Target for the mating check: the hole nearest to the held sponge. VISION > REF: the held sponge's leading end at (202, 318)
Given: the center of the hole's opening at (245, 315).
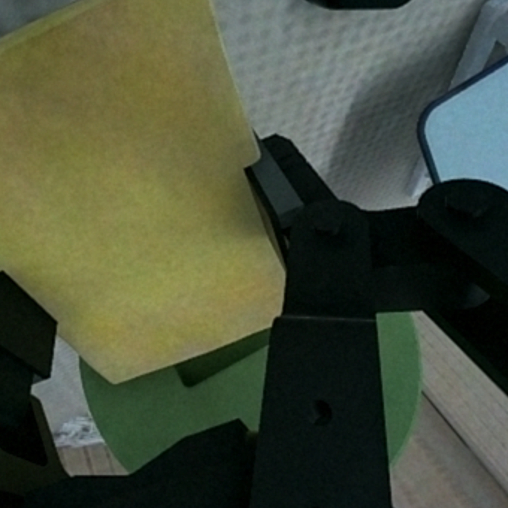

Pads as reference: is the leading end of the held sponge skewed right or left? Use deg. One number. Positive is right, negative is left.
0
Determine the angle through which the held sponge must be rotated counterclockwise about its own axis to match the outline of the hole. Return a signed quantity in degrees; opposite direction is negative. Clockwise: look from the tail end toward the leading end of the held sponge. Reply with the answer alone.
15
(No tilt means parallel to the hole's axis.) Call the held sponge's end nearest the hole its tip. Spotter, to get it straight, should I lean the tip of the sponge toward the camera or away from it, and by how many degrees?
Away from the camera, 11°
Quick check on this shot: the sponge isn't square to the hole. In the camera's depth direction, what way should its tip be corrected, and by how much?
Away from the camera, 11°
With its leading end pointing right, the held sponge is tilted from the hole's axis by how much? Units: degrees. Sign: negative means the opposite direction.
22
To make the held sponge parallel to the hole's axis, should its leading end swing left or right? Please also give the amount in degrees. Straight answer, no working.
Left, 22 degrees
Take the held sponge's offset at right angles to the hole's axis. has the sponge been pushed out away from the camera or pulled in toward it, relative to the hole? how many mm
pulled in toward the camera, 13 mm
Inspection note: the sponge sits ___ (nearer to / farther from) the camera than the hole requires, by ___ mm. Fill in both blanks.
Nearer to, 13 mm
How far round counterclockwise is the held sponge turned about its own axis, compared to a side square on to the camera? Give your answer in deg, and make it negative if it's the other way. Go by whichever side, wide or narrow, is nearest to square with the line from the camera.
-16
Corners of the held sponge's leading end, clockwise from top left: (115, 320), (280, 255), (311, 316), (113, 390)
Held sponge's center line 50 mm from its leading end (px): (138, 217)
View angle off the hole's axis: 23 degrees
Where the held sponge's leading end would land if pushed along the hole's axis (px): (202, 341)
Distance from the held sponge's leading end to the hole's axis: 21 mm
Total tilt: 24 degrees
